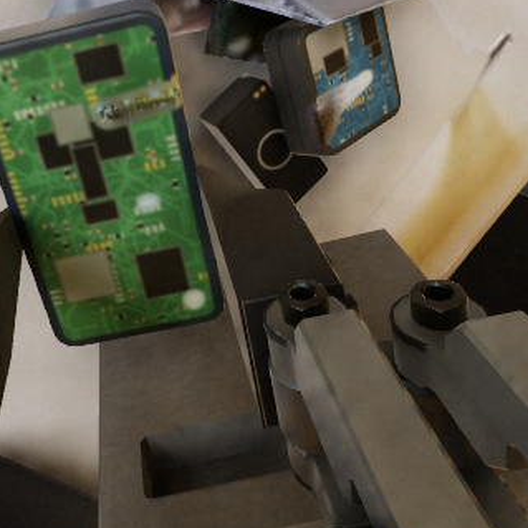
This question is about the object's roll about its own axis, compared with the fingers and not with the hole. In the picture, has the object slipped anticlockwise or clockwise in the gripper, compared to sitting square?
clockwise
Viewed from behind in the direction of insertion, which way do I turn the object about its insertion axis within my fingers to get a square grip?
Anticlockwise
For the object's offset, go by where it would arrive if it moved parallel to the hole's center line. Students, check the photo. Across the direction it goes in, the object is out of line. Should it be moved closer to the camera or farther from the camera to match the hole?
Closer
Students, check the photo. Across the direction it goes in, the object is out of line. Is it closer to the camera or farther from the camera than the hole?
Farther
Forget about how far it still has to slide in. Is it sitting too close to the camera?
No
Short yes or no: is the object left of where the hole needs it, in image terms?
Yes
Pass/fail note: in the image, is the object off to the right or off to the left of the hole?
Off to the left
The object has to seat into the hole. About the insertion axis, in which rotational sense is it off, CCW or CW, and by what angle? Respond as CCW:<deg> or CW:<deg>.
CW:2.5
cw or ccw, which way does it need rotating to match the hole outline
ccw
